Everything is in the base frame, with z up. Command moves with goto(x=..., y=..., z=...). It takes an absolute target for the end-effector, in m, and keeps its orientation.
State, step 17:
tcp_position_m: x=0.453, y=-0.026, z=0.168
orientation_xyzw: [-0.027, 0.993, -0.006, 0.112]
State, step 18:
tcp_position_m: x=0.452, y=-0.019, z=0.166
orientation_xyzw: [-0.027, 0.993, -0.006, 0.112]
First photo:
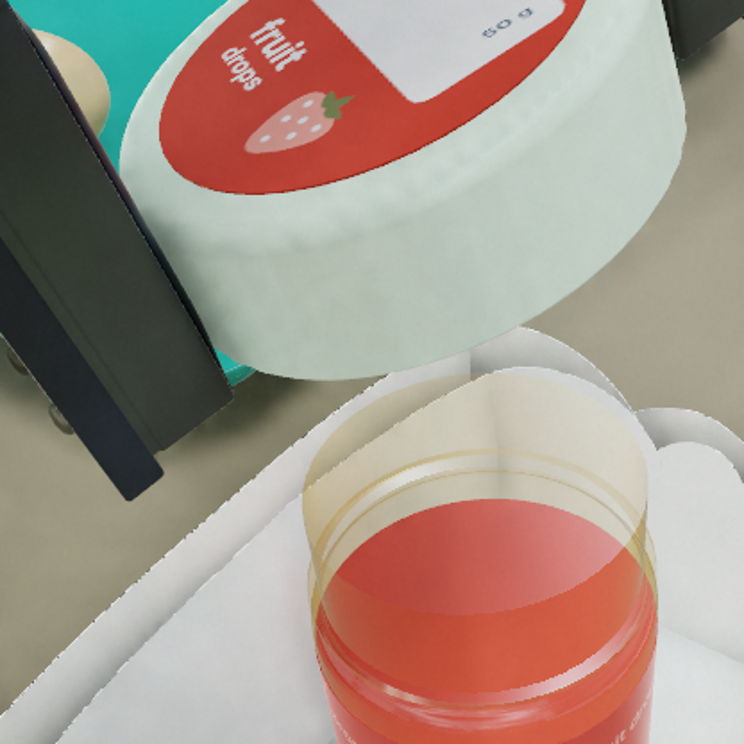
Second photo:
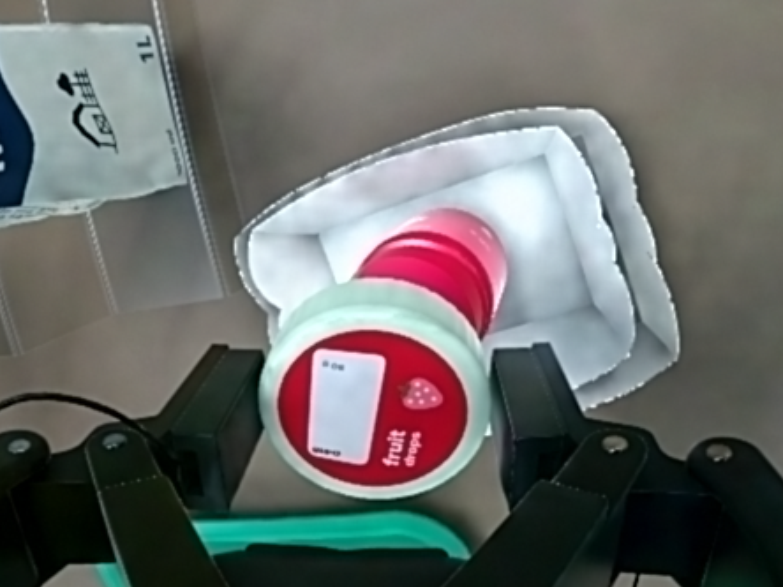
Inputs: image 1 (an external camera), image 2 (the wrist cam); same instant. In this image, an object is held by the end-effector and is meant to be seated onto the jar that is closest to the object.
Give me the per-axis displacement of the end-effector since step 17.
x=-0.001, y=0.007, z=-0.002

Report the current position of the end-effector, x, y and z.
x=0.452, y=-0.019, z=0.166

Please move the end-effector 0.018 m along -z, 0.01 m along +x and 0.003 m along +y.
goto(x=0.462, y=-0.016, z=0.148)
